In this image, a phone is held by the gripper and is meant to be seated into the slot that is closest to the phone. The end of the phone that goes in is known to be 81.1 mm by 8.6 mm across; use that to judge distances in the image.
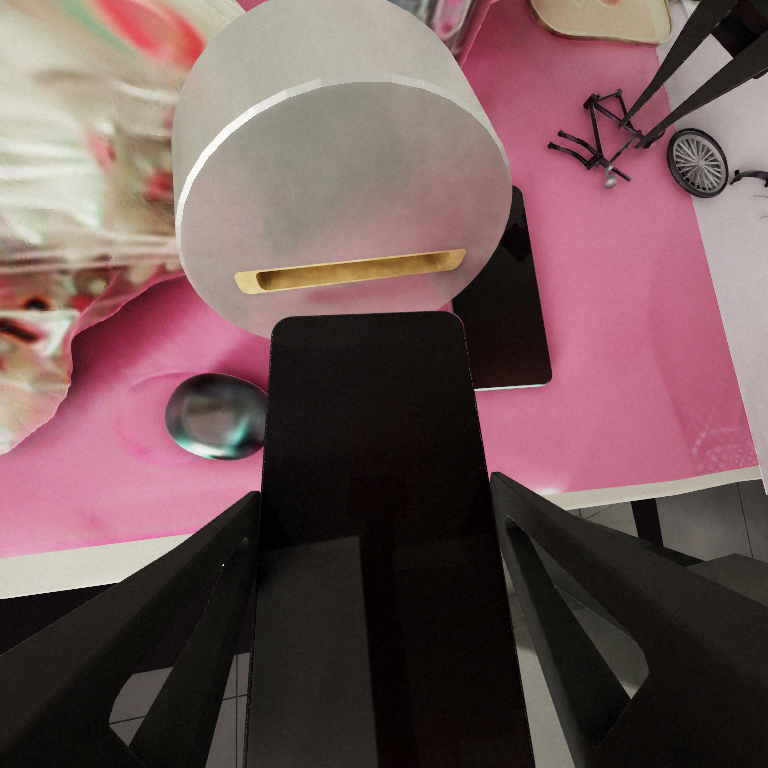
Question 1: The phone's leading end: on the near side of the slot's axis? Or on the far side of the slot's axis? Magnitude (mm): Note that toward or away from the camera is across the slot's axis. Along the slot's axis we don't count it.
7.0 mm to the far side
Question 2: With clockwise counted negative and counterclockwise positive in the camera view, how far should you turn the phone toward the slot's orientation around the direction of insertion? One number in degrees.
-7°
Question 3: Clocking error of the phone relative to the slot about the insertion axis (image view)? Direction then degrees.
CCW 7 deg
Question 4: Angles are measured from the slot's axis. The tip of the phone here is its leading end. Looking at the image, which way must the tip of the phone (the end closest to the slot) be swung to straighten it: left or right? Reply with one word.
left
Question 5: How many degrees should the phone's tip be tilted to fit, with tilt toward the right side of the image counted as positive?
-11°
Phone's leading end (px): (368, 316)
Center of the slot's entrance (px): (359, 270)
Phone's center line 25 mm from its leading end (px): (371, 369)
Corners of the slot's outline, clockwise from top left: (254, 272), (451, 251), (443, 269), (261, 291)
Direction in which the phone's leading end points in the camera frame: [-0.06, -0.95, 0.32]
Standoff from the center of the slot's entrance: 18.6 mm
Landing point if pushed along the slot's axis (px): (359, 281)
